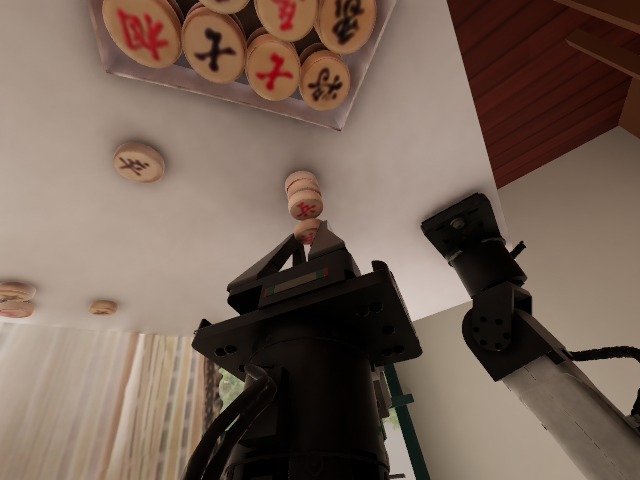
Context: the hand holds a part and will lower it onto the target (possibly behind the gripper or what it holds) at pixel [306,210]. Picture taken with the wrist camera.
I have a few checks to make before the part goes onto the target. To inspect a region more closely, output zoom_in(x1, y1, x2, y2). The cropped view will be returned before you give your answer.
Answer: zoom_in(250, 180, 350, 280)
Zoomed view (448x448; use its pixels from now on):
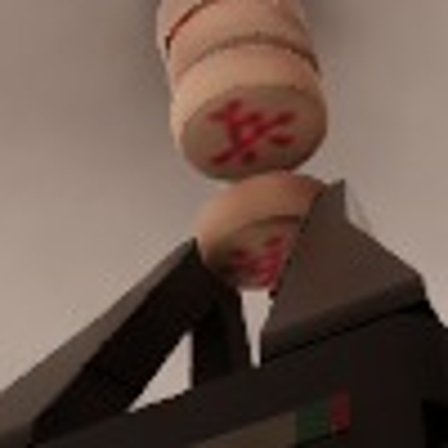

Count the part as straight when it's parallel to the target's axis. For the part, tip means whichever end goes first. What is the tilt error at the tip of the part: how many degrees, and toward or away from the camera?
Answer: 5° toward the camera

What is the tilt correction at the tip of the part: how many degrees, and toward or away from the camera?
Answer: 5° away from the camera

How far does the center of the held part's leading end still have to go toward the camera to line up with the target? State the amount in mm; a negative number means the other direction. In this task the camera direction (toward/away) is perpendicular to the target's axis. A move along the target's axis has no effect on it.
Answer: 17

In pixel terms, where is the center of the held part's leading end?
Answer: (267, 210)

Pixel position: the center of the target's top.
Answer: (254, 138)

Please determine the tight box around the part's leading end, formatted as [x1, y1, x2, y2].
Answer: [196, 167, 337, 248]

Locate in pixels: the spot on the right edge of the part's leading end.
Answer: (337, 195)

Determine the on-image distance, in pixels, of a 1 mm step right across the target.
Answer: 5.9

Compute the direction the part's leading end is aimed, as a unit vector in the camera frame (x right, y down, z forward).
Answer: [-0.19, -0.85, 0.49]

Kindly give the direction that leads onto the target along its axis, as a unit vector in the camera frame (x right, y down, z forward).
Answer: [-0.18, -0.80, 0.56]

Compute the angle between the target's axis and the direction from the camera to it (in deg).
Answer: 49

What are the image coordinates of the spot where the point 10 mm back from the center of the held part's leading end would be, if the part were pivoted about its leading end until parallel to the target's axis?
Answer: (276, 254)

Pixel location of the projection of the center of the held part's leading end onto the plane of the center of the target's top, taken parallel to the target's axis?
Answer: (265, 200)
